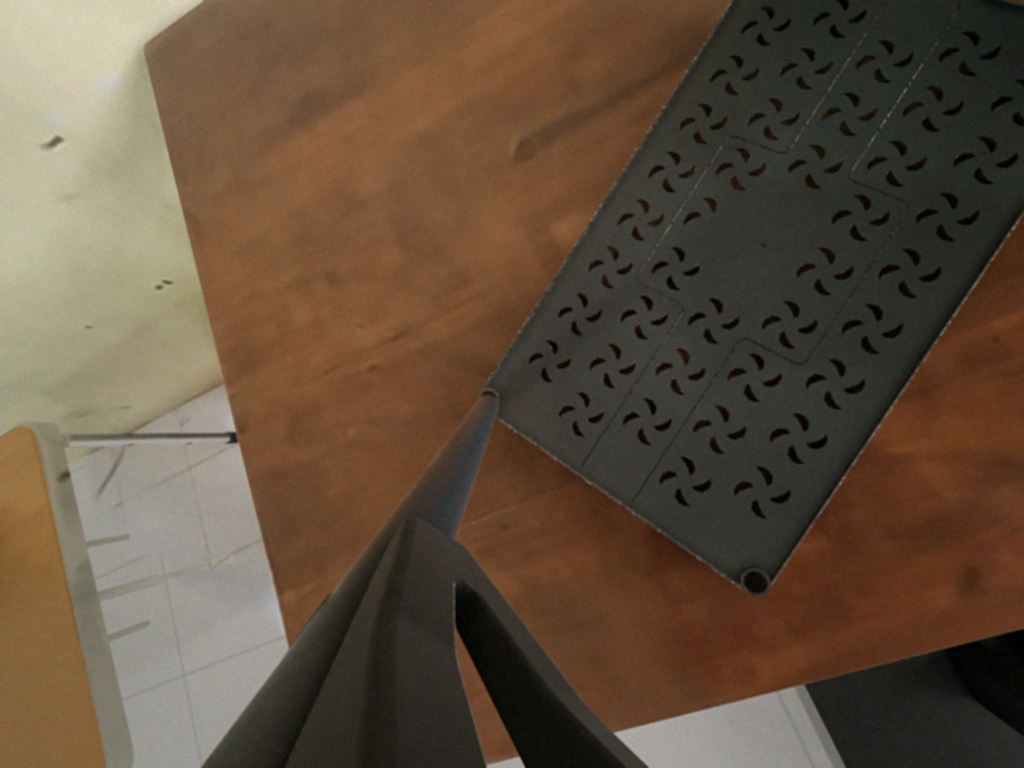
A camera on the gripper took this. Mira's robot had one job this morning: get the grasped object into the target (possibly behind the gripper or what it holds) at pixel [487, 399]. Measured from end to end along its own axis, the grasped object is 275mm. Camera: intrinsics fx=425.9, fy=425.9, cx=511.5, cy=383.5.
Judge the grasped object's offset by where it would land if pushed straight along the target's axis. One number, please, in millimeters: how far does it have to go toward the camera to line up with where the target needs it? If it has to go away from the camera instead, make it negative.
-4.7 mm
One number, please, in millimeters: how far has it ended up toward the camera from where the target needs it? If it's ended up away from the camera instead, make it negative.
+4.7 mm
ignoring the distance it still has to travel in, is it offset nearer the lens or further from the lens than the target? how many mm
nearer the lens, 4.7 mm
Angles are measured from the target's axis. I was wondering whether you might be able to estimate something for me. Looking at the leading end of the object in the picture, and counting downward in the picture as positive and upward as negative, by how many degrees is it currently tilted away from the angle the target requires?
-8.7°
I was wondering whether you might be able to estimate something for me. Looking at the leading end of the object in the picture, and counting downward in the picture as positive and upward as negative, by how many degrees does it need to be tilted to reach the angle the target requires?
+8.7°
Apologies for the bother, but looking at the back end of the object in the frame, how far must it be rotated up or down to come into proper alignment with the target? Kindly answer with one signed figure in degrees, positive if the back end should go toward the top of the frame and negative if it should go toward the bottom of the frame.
+8.7°
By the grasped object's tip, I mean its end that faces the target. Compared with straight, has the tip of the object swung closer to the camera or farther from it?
farther
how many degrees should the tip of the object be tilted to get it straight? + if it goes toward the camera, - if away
+16.7°
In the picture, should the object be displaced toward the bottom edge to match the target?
No
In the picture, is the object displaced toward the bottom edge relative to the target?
Yes
